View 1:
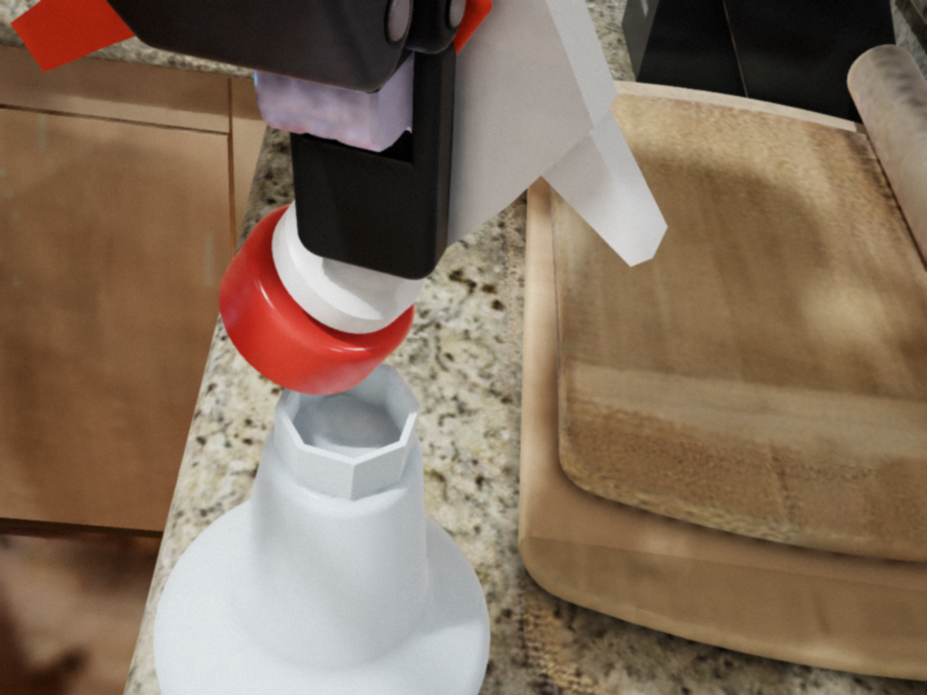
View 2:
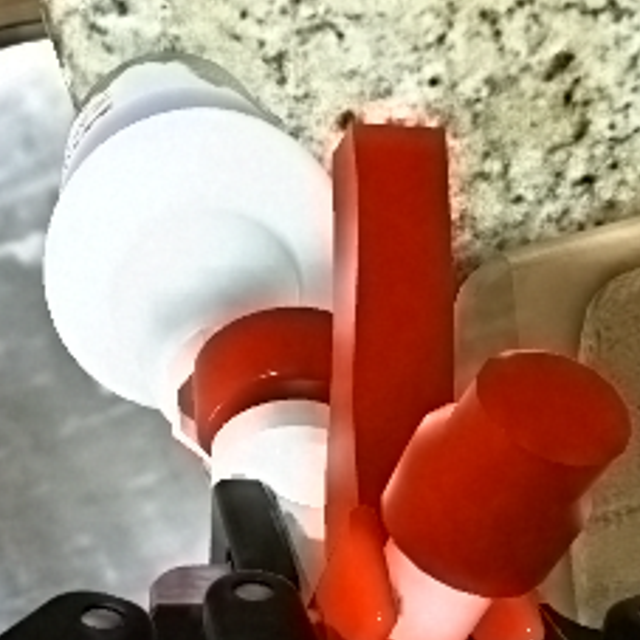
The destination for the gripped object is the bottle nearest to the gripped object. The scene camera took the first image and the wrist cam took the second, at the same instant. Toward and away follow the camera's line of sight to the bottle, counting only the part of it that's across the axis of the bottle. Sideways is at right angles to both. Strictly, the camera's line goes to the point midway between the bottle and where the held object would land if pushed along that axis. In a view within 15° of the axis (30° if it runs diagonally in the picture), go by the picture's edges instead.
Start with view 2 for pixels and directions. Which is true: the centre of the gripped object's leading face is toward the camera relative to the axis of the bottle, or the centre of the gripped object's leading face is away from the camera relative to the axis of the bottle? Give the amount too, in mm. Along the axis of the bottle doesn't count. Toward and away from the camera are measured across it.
10 mm toward
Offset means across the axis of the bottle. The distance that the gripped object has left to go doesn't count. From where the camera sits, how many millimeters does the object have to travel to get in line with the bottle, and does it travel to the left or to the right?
11 mm, to the left
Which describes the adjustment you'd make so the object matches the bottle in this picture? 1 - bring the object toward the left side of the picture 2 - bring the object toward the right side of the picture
1
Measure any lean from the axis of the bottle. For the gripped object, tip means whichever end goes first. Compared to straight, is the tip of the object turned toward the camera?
Yes
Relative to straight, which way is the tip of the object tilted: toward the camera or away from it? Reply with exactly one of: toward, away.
toward
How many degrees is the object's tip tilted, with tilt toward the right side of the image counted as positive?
9.5°
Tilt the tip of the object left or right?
Left
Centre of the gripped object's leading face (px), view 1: (304,315)
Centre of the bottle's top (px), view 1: (348,405)
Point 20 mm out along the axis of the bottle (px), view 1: (356,333)
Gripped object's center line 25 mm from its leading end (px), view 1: (365,243)
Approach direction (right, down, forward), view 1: [-0.15, 0.68, 0.72]
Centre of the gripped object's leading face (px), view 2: (282,370)
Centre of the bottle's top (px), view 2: (235,405)
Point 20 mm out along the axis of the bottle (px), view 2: (248,451)
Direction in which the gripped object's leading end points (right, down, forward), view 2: [0.02, -0.79, 0.61]
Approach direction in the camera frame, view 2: [0.00, -0.46, 0.89]
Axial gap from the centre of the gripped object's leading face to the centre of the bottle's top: 13 mm
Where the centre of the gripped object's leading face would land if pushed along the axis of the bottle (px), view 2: (272,345)
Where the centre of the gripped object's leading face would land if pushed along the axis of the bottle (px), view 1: (302,360)
